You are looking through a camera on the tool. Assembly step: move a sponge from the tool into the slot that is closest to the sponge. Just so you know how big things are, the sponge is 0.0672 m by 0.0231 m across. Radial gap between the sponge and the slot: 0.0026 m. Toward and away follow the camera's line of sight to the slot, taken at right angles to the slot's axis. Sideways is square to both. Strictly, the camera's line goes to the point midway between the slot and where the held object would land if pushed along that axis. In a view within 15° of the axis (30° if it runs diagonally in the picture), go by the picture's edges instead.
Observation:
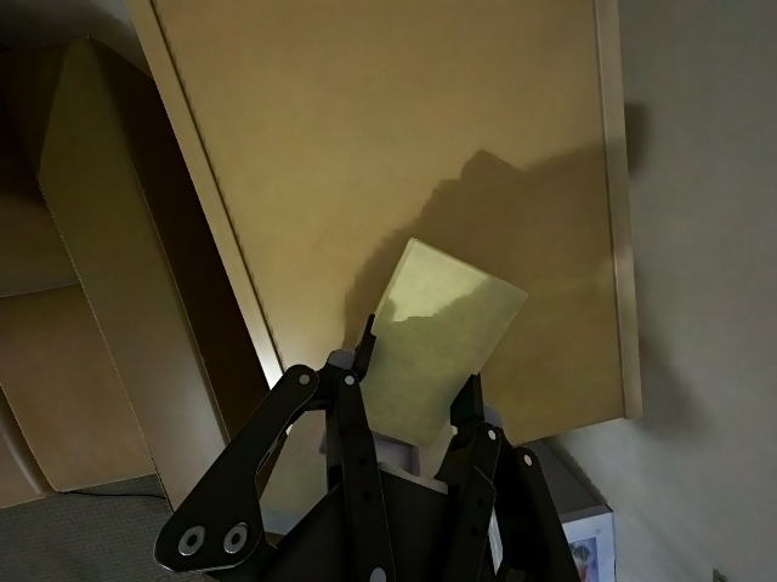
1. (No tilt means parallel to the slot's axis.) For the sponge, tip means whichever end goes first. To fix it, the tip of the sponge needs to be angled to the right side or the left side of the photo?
It needs to be angled to the right side.
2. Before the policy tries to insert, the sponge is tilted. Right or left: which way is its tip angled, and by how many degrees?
Left, 2 degrees
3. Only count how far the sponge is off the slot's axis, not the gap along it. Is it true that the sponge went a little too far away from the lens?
No
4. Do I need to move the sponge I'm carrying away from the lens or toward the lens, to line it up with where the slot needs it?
I need to move it away from the lens.
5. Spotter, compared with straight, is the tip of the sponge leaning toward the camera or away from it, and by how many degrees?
Toward the camera, 13°
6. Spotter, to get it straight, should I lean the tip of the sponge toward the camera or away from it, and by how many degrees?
Away from the camera, 13°
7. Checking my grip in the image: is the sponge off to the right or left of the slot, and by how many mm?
Left, 2.2 mm
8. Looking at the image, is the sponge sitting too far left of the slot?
Yes
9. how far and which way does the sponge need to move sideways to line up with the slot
2.2 mm right
